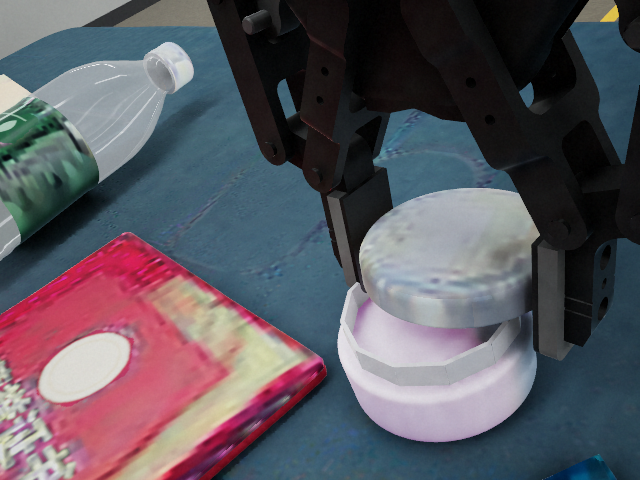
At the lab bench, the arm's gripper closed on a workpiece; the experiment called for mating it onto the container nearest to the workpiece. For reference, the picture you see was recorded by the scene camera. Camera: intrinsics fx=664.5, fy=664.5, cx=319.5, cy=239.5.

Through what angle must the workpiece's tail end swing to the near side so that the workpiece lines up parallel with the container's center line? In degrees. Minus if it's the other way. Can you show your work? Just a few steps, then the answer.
If it were straight, the workpiece would be seen about 51° from end-on
It's seen about 56° from end-on
Its tail end leans 56 - 51 = 5° to the far side, so its leading end points to the near side
Final answer: 5
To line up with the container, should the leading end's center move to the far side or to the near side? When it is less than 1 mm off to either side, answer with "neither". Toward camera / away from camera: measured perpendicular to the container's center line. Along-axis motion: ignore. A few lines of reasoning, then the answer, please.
Leading end at [461, 264], container at [426, 300]
Gap along the axis ≈ 5.5 mm
Pushed straight on, it lands at [464, 278]
Its miss has a component of 13.2 px to the far side
Scale that way ≈ 2.18 px/mm
Offset = 13.2 / 2.18 = 6.1 mm
Final answer: near side
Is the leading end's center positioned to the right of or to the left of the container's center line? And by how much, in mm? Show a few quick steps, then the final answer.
Leading end at [461, 264], container at [426, 300]
Gap along the axis ≈ 5.5 mm
Pushed straight on, it lands at [464, 278]
Its miss has a component of 41.9 px right
Scale that way ≈ 3.34 px/mm
Offset = 41.9 / 3.34 = 12.5 mm
Final answer: right, 12.5 mm
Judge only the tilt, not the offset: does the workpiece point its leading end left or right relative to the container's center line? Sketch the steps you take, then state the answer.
Leading end at [461, 264]
10 mm back along its center line: [458, 236]
If it were straight, that would be at [456, 238]
The difference has a component of 3.1 px right
At about 3.48 px/mm, that's 3.1 / 3.48 = 0.9 mm
Its tail end leans asin(0.9 / 10) = 5° that way, so its leading end points left
Final answer: left
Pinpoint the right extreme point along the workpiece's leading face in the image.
[564, 249]
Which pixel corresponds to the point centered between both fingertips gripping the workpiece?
[459, 300]
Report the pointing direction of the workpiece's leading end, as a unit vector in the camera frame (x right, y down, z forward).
[0.20, 0.84, 0.51]
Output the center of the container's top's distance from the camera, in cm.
20.4 cm
